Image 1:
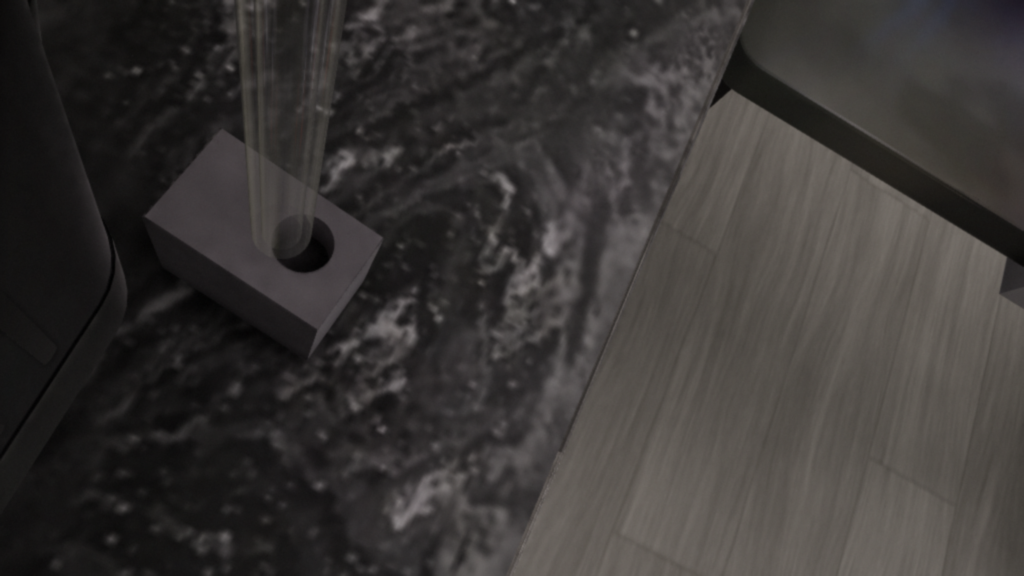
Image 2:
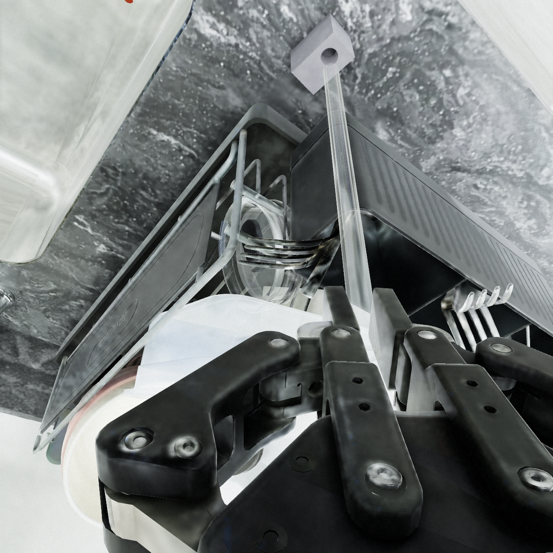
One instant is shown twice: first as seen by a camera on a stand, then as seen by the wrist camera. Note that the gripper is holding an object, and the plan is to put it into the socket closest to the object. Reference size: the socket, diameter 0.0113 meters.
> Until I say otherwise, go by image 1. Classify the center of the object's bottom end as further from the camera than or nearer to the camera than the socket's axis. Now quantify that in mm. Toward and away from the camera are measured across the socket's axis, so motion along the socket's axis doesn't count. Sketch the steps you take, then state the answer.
Image 1: leading end at [281, 231], socket at [303, 243]
Image 2: leading end at [330, 70], socket at [329, 56]
Let g be the gap along the axis, d the offset away from image 1's camera, and s the offset to the right in image 1
s ≈ -3.9 mm
In image 1 it looks 1.3 mm out along the axis: 0.31 g + 0.95 d + 0.04 s = 1.3
In image 2 it looks 8.1 mm out along the axis: 0.4 g - 0.47 d - 0.79 s = 8.1
Solving: g = 10.4 mm, d = -1.9 mm
So: Nearer, 1.9 mm
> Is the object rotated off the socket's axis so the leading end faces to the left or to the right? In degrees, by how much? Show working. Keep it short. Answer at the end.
Leading end at [281, 231]
50 mm back along its center line: [287, 85]
If it were straight, that would be at [293, 88]
The difference has a component of 6.7 px to the left
At about 9.46 px/mm, that's 6.7 / 9.46 = 0.7 mm
Its back end leans asin(0.7 / 50) = 1° that way, so its leading end points to the right
So: Right, 1°
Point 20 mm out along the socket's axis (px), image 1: [309, 205]
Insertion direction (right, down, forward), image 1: [-0.30, 0.25, 0.92]
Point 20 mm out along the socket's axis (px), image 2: [331, 71]
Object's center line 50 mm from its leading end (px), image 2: [336, 112]
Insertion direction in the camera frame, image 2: [0.01, -0.76, 0.65]
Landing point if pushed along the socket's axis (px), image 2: [329, 63]
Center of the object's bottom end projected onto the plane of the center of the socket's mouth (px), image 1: [280, 249]
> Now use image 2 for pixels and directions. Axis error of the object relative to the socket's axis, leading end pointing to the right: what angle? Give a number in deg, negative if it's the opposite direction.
1
